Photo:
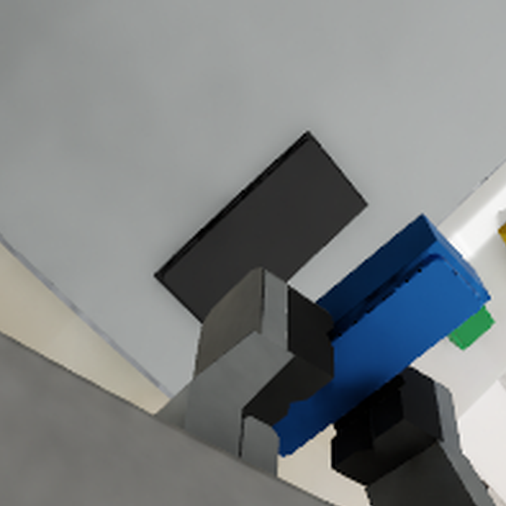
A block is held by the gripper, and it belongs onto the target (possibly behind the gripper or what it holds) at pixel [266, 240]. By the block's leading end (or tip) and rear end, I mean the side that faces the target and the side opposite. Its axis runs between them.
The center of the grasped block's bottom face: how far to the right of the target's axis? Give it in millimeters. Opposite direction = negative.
-15.2
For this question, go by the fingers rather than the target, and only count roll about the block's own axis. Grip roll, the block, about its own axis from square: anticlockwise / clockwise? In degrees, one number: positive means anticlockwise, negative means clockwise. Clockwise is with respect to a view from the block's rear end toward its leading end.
-8
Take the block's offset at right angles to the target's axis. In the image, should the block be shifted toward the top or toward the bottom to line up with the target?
Toward the bottom
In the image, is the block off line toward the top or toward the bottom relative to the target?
Toward the top
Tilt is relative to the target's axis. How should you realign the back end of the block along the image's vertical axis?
Tilt it up
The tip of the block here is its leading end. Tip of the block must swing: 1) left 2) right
1
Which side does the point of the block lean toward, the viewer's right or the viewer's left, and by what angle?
The viewer's right, 12°
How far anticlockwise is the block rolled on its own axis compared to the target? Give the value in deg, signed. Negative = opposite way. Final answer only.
+6
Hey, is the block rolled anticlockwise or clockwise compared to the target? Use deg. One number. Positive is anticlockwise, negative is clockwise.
+6
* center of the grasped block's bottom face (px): (345, 326)
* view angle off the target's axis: 22°
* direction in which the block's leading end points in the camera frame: [-0.15, -0.55, 0.82]
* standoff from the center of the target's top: 99.8 mm
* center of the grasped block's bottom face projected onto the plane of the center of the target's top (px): (216, 210)
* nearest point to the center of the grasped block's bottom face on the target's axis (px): (418, 369)
